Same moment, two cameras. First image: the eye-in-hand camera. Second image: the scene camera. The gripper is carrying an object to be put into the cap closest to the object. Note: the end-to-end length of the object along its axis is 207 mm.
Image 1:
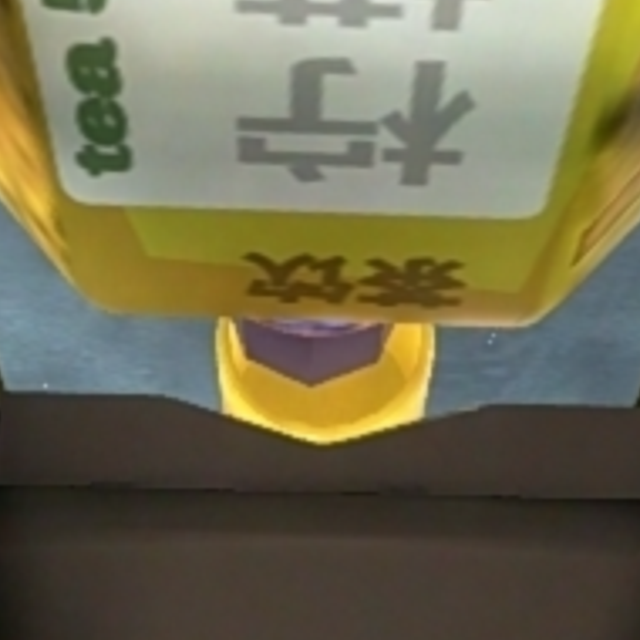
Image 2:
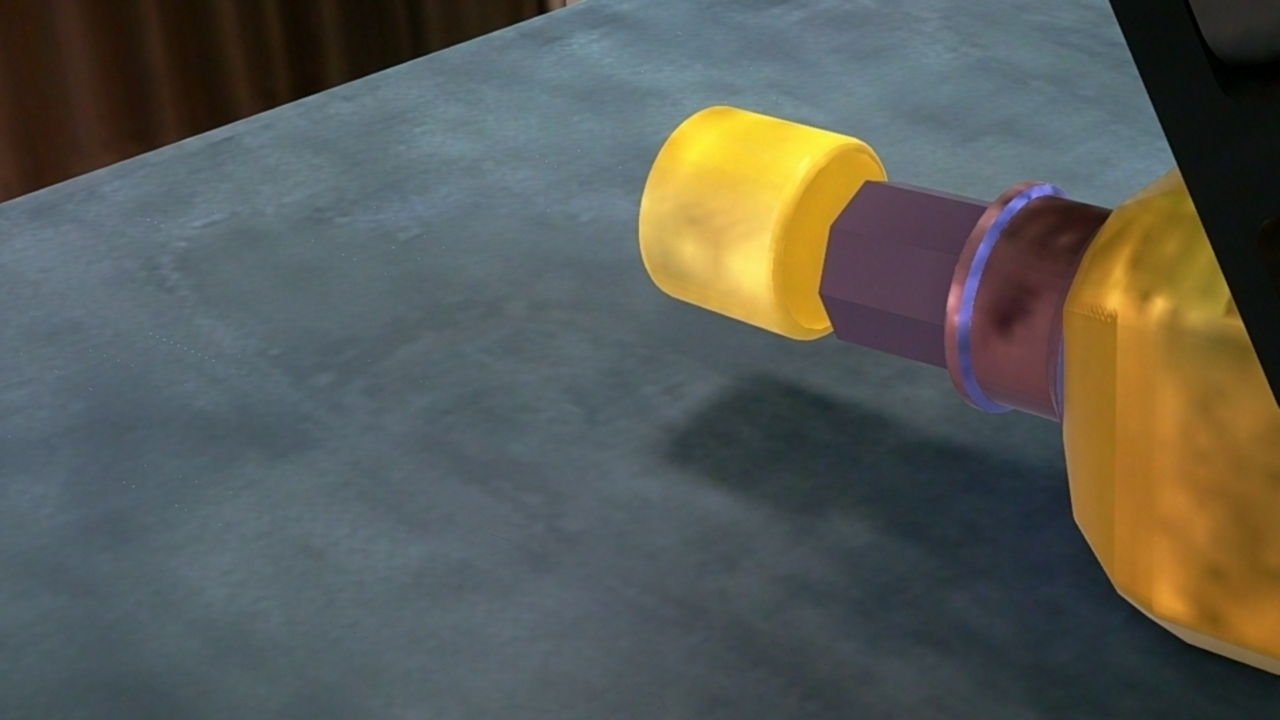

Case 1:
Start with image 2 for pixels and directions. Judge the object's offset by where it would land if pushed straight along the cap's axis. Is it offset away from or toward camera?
Away

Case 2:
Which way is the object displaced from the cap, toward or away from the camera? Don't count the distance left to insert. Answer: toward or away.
away

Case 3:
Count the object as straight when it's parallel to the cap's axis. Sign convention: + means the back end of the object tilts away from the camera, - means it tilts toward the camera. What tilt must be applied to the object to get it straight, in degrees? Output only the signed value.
+1.9

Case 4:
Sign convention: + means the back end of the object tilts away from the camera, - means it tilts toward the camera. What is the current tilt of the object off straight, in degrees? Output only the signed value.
-1.9

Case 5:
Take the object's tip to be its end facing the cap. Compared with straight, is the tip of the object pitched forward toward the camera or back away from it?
The tip is pitched back away from the camera.

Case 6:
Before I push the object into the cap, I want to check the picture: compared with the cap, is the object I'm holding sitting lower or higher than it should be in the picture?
lower

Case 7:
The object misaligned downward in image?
Yes

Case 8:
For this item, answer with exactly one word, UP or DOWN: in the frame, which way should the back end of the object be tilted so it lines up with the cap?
DOWN

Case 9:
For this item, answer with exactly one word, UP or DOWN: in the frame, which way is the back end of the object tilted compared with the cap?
UP
